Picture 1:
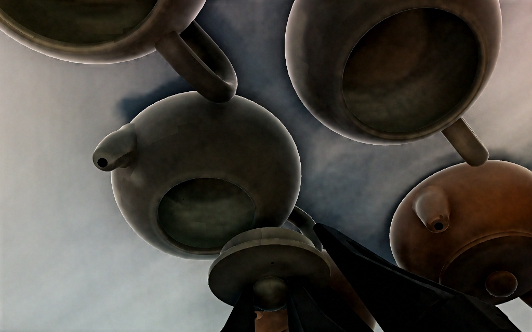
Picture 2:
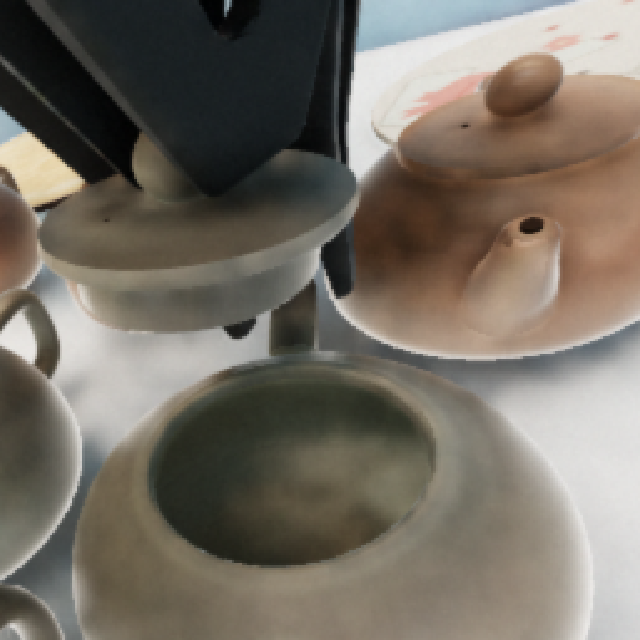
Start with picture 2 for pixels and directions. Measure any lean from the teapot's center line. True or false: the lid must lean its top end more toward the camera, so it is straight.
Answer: True
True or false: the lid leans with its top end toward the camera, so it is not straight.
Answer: False
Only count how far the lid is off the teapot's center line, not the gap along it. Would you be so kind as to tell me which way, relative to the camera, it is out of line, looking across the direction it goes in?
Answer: Away from the camera
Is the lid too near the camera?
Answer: No
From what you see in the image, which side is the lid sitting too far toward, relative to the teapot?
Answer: The left
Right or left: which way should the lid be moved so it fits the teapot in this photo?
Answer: right
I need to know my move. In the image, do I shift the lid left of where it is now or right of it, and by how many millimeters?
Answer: Right of it, 7.2 mm
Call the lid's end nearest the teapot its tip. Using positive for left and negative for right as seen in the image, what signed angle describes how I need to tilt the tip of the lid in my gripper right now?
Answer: -7°
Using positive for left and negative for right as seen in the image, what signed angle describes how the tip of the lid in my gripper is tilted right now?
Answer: 7°
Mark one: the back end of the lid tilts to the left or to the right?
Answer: right
